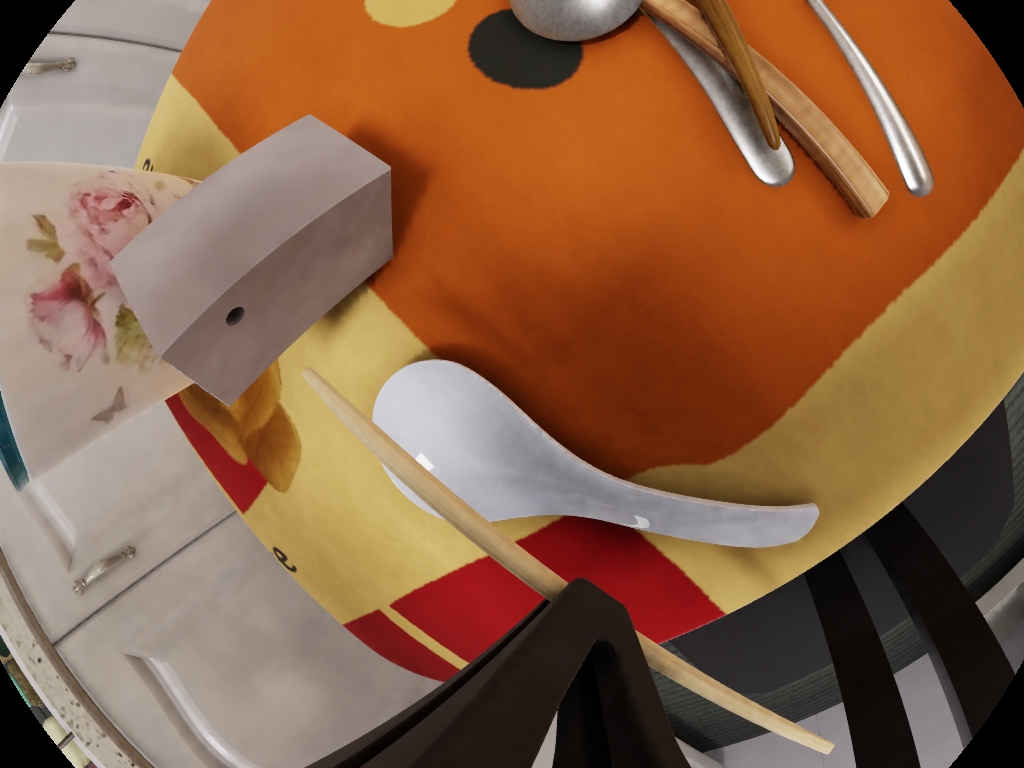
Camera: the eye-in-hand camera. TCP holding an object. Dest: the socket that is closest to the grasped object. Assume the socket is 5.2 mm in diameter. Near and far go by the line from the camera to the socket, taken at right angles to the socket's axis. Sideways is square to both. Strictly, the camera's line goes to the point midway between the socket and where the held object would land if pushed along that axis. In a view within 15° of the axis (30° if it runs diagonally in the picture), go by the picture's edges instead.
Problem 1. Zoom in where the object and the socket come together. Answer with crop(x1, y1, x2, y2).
crop(150, 300, 370, 520)
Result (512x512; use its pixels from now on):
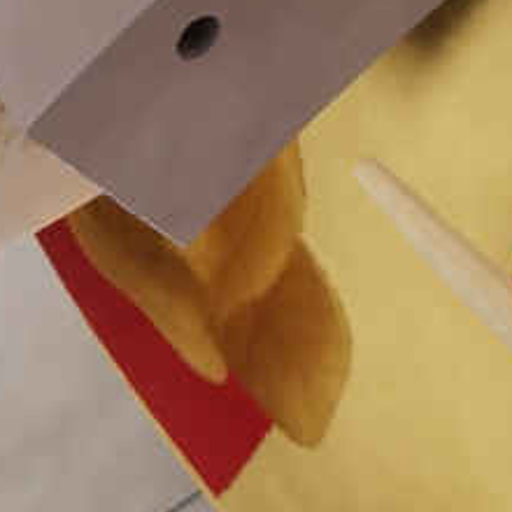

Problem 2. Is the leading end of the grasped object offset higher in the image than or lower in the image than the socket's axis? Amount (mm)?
higher, 3.7 mm

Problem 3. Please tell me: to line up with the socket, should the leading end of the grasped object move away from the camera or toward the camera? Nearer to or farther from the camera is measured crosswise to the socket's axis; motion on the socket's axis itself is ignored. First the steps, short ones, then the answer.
Leading end at [362, 163], socket at [198, 38]
Gap along the axis ≈ 21.7 mm
Pushed straight in, it lands at [234, 22]
Its miss has a component of 14.4 px away from the camera
Scale that way ≈ 5.89 px/mm
Offset = 14.4 / 5.89 = 2.4 mm
=> toward

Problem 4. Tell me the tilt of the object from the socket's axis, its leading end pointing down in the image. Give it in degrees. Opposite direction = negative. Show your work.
Leading end at [362, 163]
10 mm back along its center line: [433, 237]
If it were straight, that would be at [433, 237]
The difference has a component of 0.2 px up in the image
At about 11.23 px/mm, that's 0.2 / 11.23 = 0.0 mm
Its rear end leans asin(0.0 / 10) = 0° that way
=> 0
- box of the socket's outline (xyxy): [176, 15, 220, 60]
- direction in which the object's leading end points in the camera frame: [-0.76, -0.65, 0.04]
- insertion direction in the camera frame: [-0.76, -0.65, 0.04]
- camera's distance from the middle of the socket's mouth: 9.7 cm
